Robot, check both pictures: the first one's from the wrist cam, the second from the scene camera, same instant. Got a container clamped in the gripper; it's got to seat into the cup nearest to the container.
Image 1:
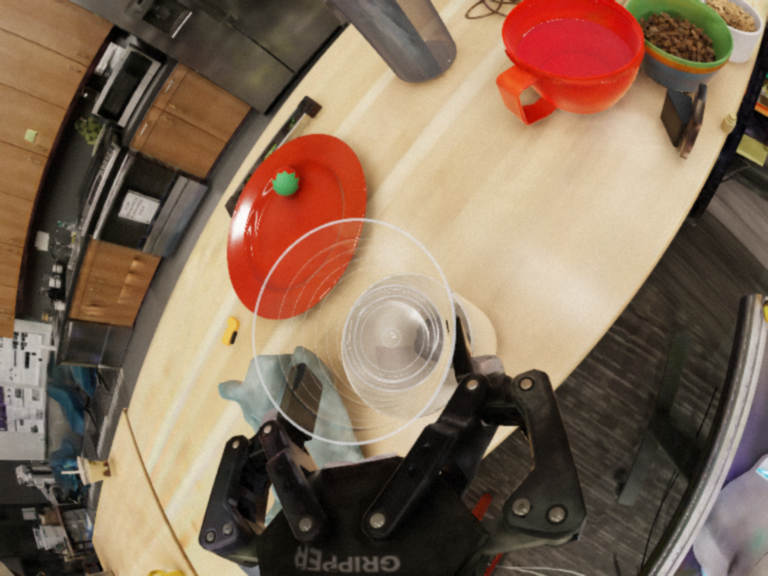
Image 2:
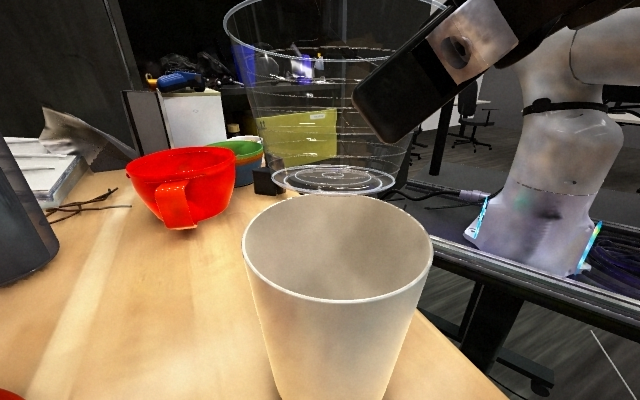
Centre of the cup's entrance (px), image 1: [401, 345]
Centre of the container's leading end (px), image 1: [393, 338]
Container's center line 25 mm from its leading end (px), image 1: [376, 335]
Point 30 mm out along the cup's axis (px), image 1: [377, 345]
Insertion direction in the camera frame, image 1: [0.50, 0.15, 0.86]
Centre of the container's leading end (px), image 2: [333, 181]
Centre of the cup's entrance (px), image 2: [335, 230]
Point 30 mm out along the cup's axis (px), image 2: [337, 178]
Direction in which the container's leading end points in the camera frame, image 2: [-0.01, 0.95, 0.30]
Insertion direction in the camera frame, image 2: [-0.01, 0.90, 0.44]
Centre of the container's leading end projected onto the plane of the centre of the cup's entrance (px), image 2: [331, 222]
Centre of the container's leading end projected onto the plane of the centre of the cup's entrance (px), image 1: [411, 339]

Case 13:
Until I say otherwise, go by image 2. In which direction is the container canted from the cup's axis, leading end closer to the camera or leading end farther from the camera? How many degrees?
9° closer

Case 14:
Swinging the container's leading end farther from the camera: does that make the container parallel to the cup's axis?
Yes

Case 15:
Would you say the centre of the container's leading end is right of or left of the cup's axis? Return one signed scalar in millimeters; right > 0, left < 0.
-2.0

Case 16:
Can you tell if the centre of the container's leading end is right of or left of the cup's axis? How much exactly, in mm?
2.0 mm left

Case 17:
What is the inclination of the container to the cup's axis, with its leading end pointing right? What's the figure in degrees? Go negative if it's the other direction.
0

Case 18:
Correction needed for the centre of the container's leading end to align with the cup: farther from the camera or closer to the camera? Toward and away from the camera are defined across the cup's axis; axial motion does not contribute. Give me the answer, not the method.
Closer

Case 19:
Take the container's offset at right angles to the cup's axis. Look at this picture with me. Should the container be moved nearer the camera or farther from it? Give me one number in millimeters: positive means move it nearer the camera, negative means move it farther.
+8.5 mm
